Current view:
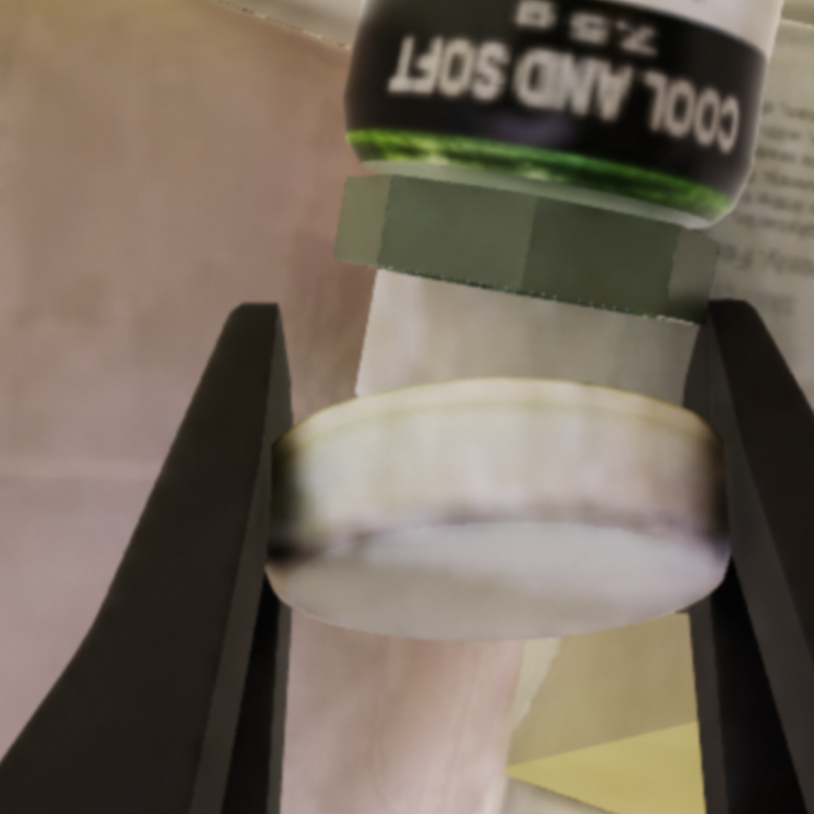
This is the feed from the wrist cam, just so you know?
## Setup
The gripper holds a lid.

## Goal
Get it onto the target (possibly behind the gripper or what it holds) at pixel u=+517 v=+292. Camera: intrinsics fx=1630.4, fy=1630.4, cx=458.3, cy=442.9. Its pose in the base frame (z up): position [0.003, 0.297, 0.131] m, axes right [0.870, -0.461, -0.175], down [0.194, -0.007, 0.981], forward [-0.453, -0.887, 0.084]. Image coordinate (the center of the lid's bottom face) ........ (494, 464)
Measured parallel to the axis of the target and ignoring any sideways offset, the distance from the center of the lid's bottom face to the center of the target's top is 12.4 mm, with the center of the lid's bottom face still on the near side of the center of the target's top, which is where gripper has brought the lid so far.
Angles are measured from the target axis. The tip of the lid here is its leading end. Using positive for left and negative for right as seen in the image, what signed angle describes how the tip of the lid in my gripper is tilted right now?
11.1°
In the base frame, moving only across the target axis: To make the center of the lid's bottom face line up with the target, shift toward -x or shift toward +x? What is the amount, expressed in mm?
-x, 2.1 mm
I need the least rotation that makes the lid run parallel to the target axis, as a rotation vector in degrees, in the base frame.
[18, -22, 0]
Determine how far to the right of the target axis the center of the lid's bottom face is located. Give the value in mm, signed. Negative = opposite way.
0.5
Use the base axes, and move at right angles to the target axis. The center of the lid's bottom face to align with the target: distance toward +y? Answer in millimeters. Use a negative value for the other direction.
-3.1
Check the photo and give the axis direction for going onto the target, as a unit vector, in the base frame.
[0.00, 0.00, -1.00]
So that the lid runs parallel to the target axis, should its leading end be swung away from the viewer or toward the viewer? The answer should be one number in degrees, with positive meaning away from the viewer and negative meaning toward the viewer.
-26.1
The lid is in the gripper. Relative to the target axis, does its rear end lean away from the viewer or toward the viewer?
Toward
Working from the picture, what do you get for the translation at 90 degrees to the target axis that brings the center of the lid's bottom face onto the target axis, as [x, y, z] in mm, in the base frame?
[-2.1, -3.1, 0.0]
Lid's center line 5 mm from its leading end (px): (496, 531)
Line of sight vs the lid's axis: 69.7 deg
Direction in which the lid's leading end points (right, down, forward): [-0.02, -0.93, 0.36]
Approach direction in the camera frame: [0.18, -0.98, -0.08]
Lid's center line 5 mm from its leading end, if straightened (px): (481, 533)
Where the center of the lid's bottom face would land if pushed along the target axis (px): (525, 293)
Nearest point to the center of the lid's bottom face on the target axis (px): (488, 458)
